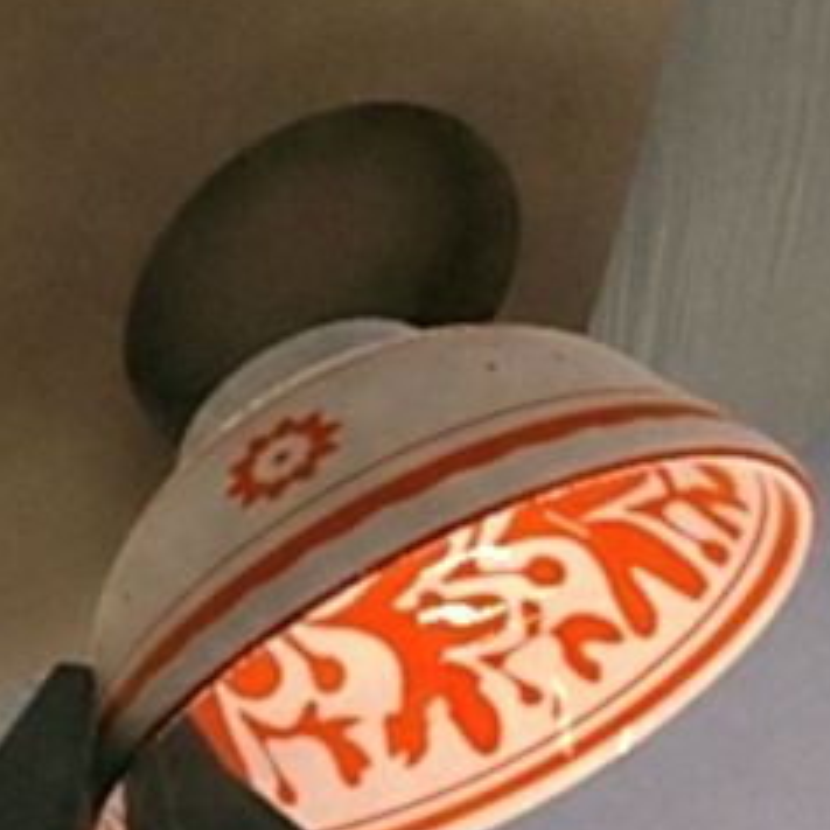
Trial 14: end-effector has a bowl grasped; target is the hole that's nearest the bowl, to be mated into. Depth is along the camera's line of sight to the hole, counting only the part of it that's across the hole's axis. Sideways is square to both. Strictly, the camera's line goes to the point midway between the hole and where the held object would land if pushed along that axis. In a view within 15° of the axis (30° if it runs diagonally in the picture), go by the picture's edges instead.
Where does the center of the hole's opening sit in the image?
(336, 302)
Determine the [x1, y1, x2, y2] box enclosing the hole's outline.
[124, 102, 520, 466]
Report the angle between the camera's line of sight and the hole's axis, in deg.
48°
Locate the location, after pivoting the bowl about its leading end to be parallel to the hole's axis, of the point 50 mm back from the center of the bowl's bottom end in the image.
(468, 665)
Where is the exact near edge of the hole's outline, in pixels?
(232, 157)
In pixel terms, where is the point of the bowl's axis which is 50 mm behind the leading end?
(450, 679)
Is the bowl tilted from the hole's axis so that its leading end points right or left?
right
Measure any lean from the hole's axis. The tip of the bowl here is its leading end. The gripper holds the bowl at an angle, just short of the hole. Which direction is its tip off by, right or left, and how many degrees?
Right, 4 degrees
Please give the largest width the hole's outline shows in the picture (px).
441 px
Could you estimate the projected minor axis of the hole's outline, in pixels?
309 px
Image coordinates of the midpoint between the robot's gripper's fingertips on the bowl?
(108, 660)
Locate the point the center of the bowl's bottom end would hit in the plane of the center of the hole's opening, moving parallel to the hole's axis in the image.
(300, 407)
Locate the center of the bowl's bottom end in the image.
(316, 432)
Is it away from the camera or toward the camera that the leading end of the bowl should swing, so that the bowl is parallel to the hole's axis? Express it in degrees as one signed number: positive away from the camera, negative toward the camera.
1
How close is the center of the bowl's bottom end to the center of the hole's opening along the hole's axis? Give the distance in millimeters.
6.3 mm
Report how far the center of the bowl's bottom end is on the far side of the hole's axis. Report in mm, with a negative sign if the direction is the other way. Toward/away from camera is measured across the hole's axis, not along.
16.1
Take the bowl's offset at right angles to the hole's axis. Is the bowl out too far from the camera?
Yes
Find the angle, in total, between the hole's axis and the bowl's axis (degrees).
4°
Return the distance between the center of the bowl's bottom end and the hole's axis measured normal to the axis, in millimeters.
22.2 mm
